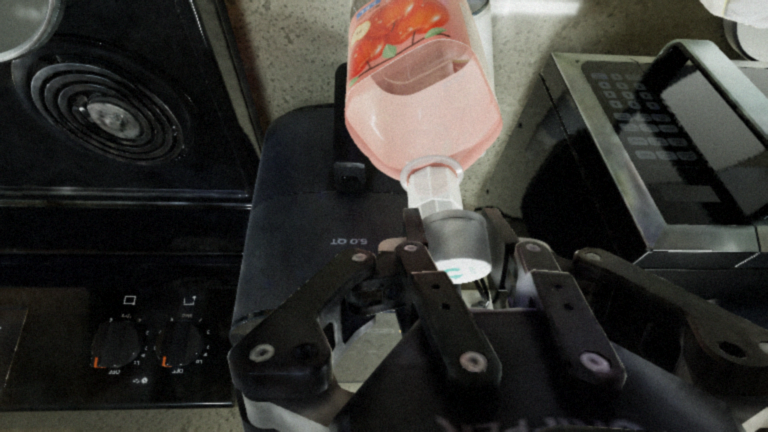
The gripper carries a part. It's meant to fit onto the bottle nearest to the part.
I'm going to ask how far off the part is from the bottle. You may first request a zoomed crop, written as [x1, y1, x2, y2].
[360, 140, 500, 280]
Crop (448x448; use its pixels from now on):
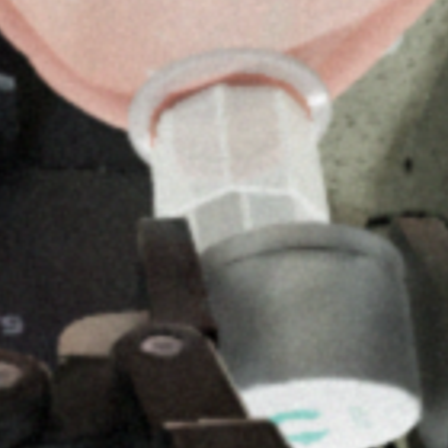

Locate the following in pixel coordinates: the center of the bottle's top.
(242, 235)

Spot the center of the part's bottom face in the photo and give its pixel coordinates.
(292, 274)

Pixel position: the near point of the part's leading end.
(286, 219)

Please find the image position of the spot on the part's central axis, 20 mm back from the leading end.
(307, 403)

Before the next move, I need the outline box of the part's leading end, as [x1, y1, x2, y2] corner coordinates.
[184, 218, 403, 322]

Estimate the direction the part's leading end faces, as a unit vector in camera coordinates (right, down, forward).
[-0.01, -0.86, 0.50]

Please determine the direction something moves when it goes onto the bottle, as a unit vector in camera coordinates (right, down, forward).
[-0.02, -0.83, 0.56]

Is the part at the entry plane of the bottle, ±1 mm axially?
no

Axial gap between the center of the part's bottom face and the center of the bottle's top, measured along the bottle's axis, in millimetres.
9.6 mm

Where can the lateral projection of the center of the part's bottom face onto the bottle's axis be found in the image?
(249, 289)

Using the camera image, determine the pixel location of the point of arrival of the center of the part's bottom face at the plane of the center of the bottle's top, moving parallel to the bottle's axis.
(284, 220)

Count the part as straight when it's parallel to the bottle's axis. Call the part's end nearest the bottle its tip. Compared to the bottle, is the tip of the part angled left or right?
Right.

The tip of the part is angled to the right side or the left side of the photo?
It is angled to the right side.

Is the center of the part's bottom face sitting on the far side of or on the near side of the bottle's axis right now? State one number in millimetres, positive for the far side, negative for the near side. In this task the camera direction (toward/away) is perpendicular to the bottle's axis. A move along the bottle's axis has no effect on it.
-2.4

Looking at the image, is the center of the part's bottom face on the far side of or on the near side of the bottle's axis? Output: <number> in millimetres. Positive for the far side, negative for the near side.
-2.4

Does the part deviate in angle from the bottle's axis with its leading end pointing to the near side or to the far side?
near side

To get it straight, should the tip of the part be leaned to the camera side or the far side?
Lean it 4° to the far side.
